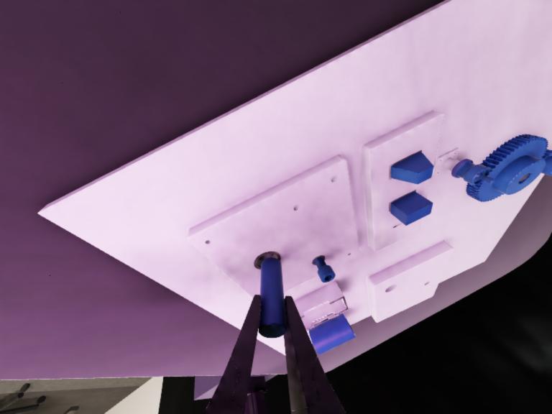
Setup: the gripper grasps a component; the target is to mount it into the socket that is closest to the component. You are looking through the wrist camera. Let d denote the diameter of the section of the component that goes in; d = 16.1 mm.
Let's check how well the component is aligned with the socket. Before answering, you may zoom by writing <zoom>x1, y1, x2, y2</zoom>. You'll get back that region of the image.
<zoom>240, 240, 340, 340</zoom>
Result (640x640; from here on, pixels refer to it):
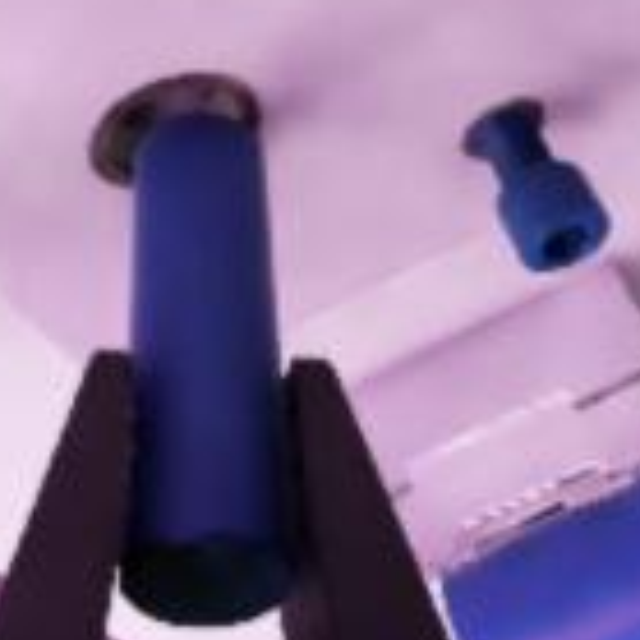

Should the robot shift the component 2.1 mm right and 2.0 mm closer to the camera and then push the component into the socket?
No. That move goes the wrong way. Swing the component's tail end 12 degrees right and 8 degrees farther from the camera, pivoting on its leading end. Move the component 2.1 mm left and 2.0 mm closer to the camera. Then slide it straight in.

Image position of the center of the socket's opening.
[176, 134]

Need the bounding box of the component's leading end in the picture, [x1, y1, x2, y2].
[135, 108, 264, 200]

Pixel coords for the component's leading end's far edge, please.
[211, 199]

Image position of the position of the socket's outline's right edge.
[242, 112]

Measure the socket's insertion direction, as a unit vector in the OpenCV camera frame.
[-0.27, -0.58, 0.77]

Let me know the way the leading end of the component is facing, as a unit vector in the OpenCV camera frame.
[-0.04, -0.52, 0.86]

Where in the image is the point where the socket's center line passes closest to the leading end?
[181, 151]

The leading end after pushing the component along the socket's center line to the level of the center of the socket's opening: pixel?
[194, 138]

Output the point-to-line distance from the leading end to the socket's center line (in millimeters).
2.9
